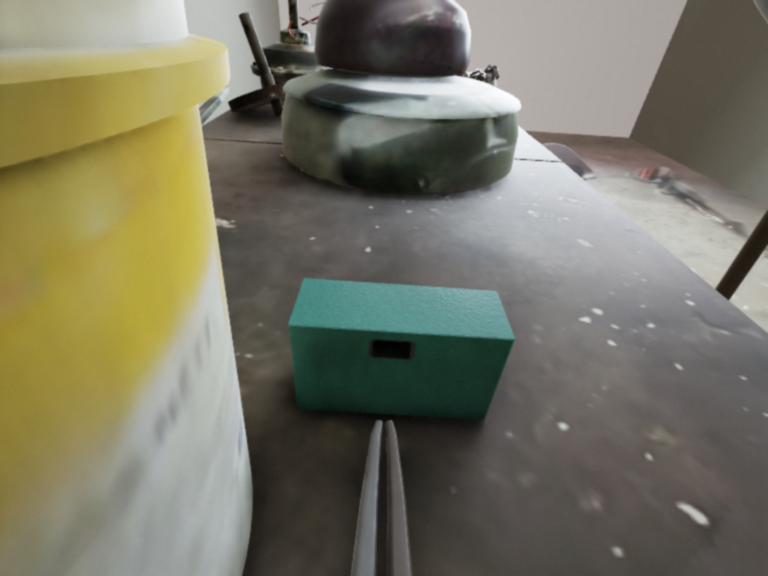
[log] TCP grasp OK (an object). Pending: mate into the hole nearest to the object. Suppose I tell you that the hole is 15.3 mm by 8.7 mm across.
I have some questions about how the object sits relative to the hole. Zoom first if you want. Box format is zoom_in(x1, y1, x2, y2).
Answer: zoom_in(230, 300, 480, 550)
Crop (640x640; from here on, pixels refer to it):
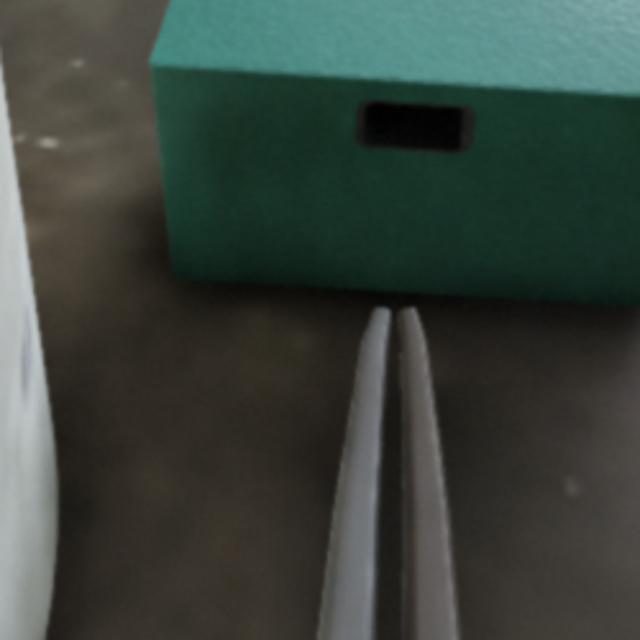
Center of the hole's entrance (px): [414, 127]
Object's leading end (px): [394, 311]
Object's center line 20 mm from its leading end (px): [393, 469]
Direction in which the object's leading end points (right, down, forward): [0.01, -0.60, 0.80]
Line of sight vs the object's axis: 57°
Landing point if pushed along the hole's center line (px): [397, 165]
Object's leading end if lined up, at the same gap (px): [414, 273]
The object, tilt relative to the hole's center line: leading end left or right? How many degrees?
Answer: 1° left
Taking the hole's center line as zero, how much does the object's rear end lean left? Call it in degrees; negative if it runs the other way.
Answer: -1
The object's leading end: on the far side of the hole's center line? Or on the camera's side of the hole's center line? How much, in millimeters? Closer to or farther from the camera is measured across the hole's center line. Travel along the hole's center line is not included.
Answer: 8.1 mm to the far side
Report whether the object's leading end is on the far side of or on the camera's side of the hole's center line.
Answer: Far side
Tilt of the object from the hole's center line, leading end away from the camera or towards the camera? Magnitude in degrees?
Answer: 1° towards
